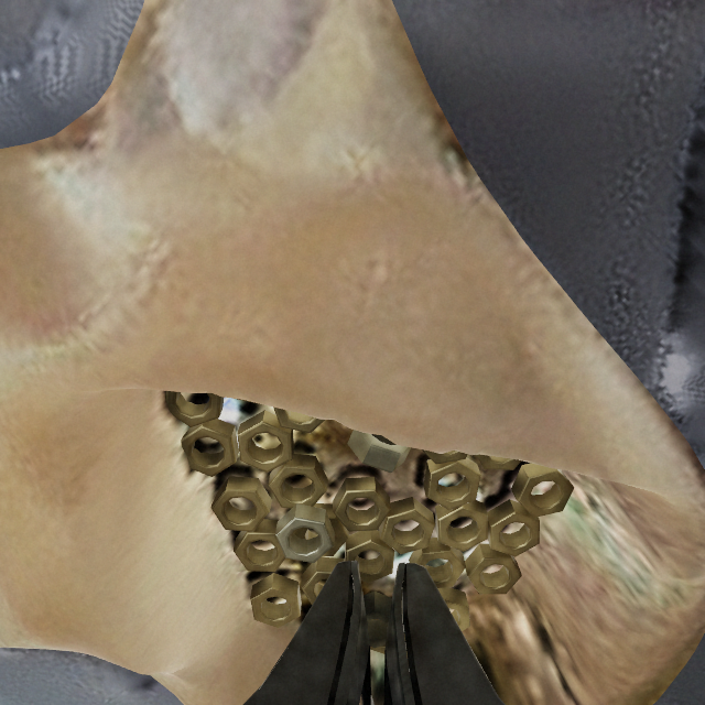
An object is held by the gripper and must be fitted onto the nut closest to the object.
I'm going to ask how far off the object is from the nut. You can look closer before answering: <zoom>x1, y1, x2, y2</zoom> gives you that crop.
<zoom>300, 510, 470, 680</zoom>
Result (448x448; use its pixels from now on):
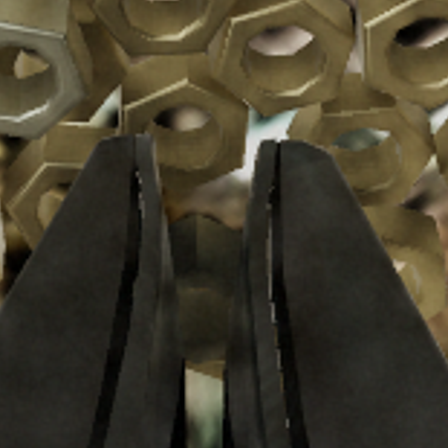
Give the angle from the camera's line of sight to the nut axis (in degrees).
42
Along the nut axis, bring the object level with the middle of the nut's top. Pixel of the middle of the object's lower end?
(192, 194)
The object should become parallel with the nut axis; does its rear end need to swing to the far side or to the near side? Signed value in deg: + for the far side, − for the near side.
-7
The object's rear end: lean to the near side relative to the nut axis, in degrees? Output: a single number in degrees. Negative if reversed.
-7
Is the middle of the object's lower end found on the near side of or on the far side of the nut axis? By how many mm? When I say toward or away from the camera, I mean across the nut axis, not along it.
4 mm to the far side
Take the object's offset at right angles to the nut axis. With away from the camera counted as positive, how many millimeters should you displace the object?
-4 mm
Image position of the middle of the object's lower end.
(197, 262)
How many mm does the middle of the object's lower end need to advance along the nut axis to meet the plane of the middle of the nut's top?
6 mm
